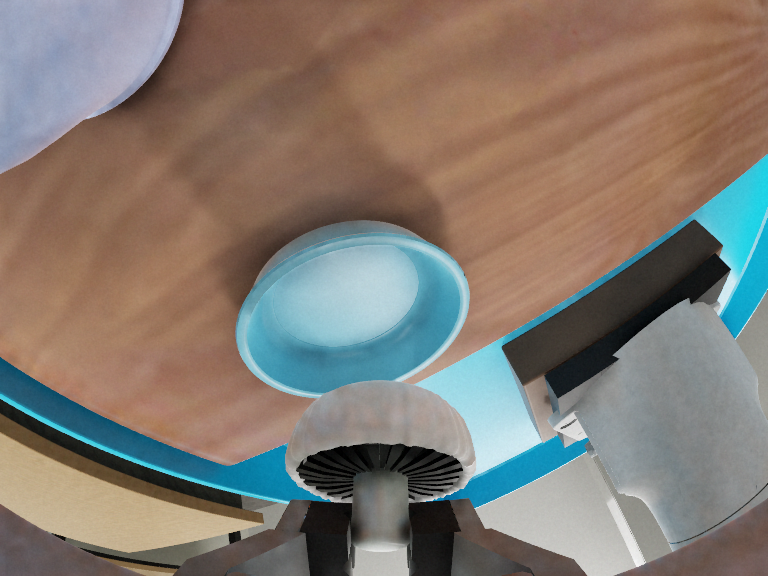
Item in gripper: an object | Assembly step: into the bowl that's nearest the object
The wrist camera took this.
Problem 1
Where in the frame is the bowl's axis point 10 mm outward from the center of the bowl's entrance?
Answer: (366, 362)

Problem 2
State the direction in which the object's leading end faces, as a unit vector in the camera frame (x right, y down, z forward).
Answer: [0.00, -0.62, 0.78]

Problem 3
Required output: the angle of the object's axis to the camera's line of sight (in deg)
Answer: 58.6°

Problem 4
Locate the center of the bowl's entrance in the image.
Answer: (358, 336)

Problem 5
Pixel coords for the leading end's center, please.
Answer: (381, 416)

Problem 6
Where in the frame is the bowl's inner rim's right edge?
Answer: (461, 305)

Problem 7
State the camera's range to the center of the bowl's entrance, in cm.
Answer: 11.1 cm

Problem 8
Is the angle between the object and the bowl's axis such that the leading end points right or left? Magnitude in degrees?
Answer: right, 14.5°

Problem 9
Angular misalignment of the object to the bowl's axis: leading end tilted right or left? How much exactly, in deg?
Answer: right, 14.5°

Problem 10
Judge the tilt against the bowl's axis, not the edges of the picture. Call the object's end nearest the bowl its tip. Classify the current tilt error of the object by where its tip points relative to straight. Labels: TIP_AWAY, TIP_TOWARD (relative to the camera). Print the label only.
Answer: TIP_AWAY

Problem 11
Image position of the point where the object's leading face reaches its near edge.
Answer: (371, 375)

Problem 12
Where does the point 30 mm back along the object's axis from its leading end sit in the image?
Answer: (380, 524)

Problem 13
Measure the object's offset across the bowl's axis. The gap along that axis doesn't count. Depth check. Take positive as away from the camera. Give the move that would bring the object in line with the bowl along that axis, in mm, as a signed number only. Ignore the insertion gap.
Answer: -2.6

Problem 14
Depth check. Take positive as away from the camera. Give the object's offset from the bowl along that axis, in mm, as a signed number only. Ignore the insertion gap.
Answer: +2.6

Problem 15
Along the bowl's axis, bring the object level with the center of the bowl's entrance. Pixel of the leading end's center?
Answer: (358, 341)

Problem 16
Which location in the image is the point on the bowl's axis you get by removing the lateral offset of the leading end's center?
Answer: (381, 411)

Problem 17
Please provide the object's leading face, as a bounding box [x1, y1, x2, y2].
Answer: [314, 375, 448, 445]
